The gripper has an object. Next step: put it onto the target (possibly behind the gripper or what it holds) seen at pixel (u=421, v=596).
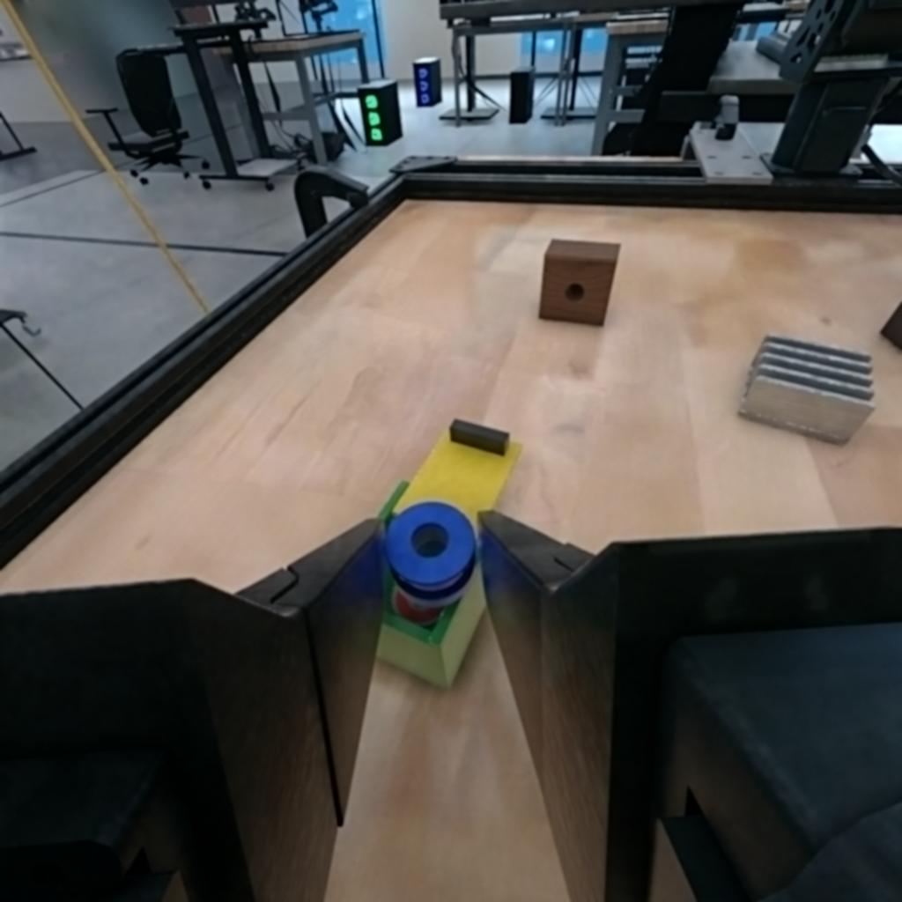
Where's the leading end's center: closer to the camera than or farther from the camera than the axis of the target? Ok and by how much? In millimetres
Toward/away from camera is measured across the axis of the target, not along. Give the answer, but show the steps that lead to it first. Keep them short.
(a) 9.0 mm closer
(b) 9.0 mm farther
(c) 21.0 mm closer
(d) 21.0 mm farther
Leading end at [434, 566], target at [421, 596]
Gap along the axis ≈ 31.3 mm
Pushed straight on, it lands at [442, 621]
Its miss has a component of 28.8 px closer to the camera
Scale that way ≈ 3.19 px/mm
Offset = 28.8 / 3.19 = 9.0 mm
So: a
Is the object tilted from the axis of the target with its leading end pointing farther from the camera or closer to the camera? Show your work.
If it were straight, the object would be seen about 30° from end-on
It's seen about 24° from end-on
Its rear end leans 30 - 24 = 6° closer to the camera, so its leading end points farther from the camera
So: farther
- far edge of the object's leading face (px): [426, 530]
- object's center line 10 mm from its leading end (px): [431, 547]
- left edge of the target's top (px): [390, 603]
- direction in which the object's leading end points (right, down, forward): [0.04, 0.62, 0.79]
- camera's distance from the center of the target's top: 14.2 cm
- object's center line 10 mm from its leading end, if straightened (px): [430, 543]
